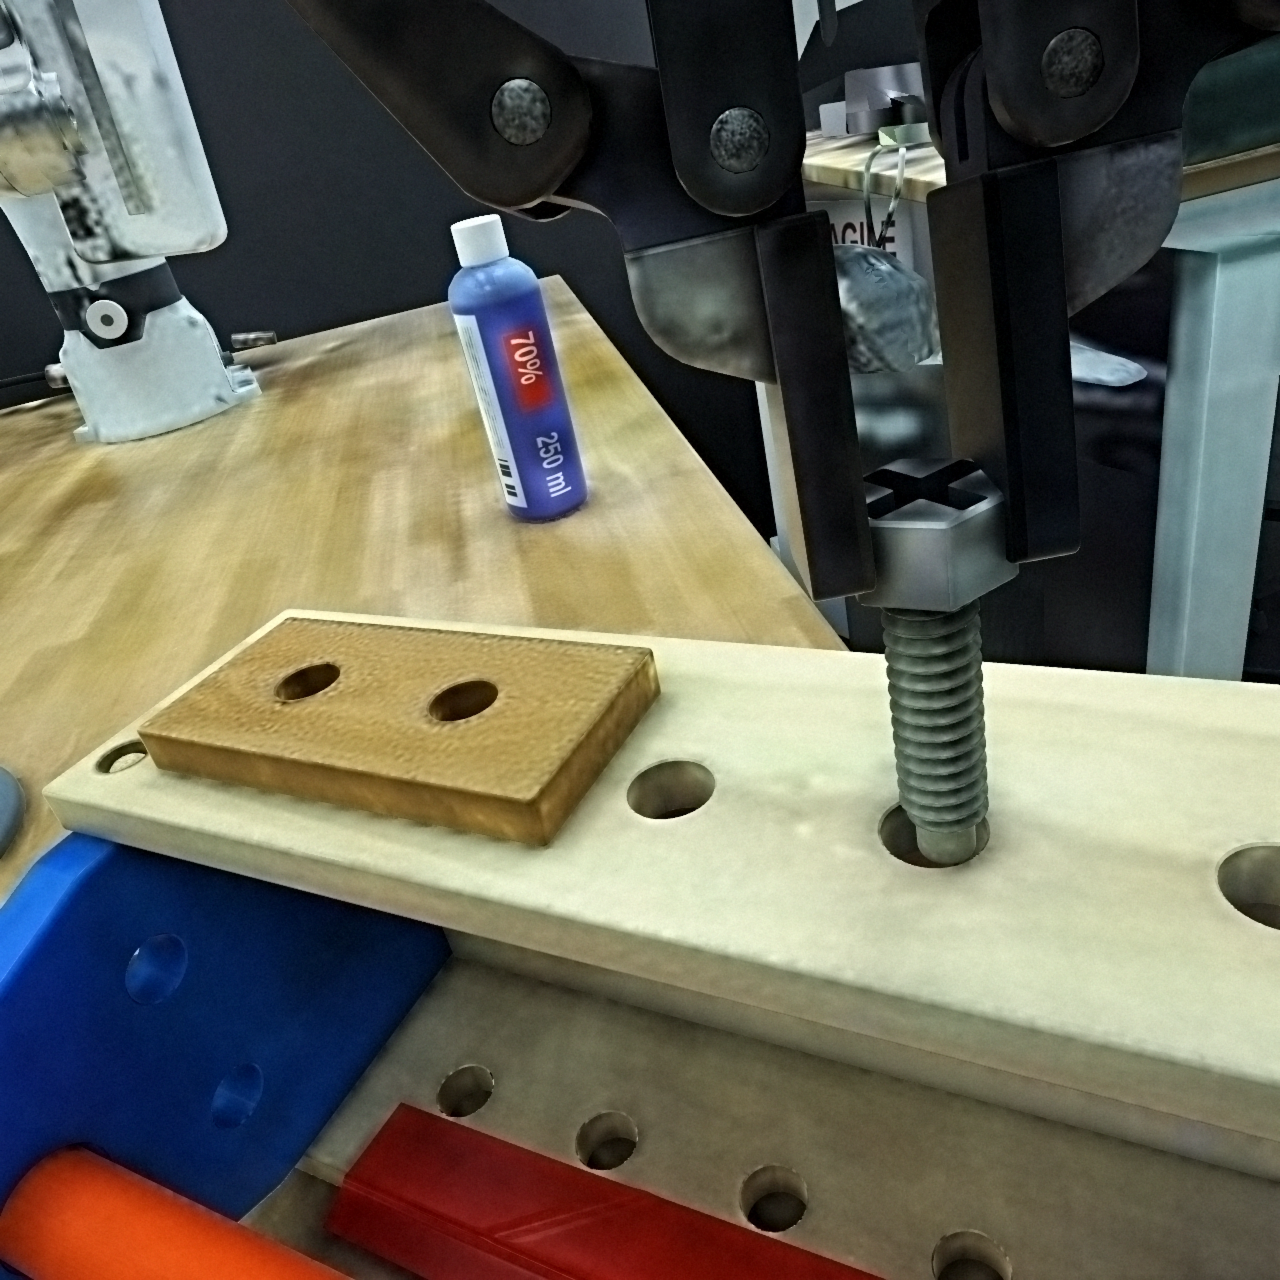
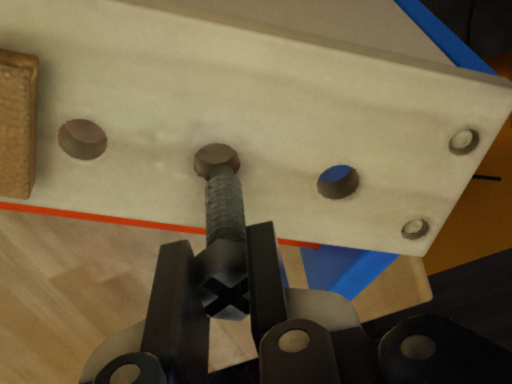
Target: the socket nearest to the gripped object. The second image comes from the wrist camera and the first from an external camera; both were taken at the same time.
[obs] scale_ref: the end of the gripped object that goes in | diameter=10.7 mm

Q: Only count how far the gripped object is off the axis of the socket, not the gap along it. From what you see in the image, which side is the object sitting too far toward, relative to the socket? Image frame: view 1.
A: The right
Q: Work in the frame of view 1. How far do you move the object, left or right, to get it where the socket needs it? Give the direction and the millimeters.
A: 2 mm left
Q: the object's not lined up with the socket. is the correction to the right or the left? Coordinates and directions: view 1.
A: to the left
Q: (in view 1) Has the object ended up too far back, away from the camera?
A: No
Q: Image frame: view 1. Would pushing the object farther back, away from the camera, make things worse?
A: No
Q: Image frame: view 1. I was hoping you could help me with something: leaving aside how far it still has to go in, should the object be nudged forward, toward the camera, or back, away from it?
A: back
